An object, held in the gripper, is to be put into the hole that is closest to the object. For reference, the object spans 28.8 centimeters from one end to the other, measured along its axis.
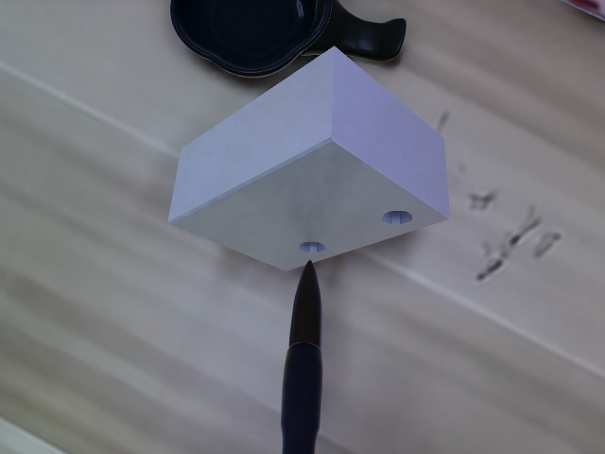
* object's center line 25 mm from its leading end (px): (306, 322)
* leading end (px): (310, 260)
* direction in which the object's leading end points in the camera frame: [0.05, -0.65, 0.76]
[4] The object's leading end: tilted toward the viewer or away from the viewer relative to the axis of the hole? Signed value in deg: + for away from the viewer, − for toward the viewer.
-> 23
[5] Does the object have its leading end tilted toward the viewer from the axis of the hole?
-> no
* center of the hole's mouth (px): (312, 247)
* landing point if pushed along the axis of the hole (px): (310, 246)
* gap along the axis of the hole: 4.6 mm
